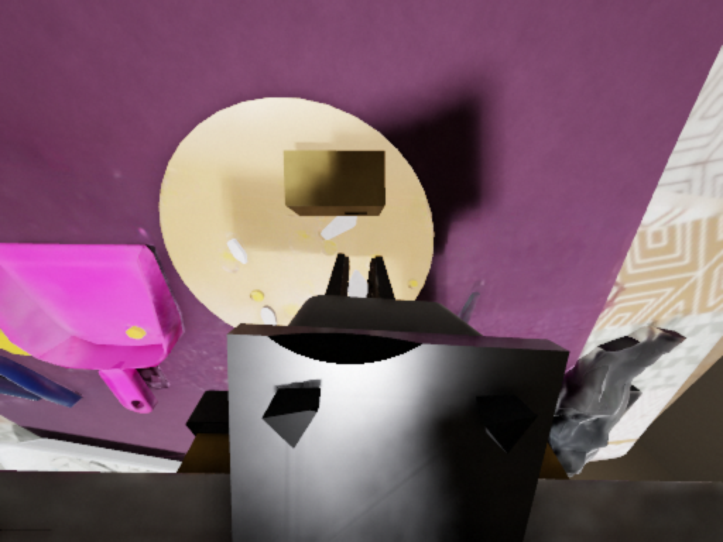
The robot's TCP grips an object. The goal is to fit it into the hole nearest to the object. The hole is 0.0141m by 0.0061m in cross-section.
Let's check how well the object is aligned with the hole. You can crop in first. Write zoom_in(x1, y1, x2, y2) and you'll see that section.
zoom_in(270, 170, 430, 330)
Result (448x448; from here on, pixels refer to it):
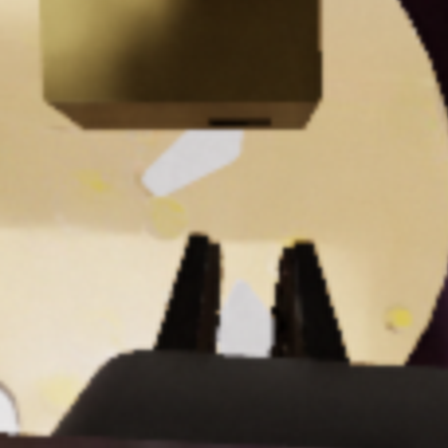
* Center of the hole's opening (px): (240,122)
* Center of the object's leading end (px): (241,279)
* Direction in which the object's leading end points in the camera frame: [-0.04, -1.00, -0.09]
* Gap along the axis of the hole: 34.6 mm
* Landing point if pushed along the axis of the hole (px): (239,113)
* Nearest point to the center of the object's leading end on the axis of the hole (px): (242,277)
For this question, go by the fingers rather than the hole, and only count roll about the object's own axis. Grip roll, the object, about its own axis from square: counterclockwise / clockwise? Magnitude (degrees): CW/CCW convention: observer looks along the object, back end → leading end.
Unclear from this view: probably between 24° clockwise and 8° counterclockwise. I'd look again from closer, or from another side.
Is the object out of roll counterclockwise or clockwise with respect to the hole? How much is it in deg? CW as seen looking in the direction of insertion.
Can't tell exactly from this view: probably between 35° clockwise and 2° clockwise. I'd look again from closer, or from another side.
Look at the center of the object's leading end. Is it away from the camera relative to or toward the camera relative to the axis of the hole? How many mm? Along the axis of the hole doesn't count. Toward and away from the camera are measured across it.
Can't tell exactly from this view: probably between 23.0 mm toward and 5.0 mm toward. A closer look or another angle would help.
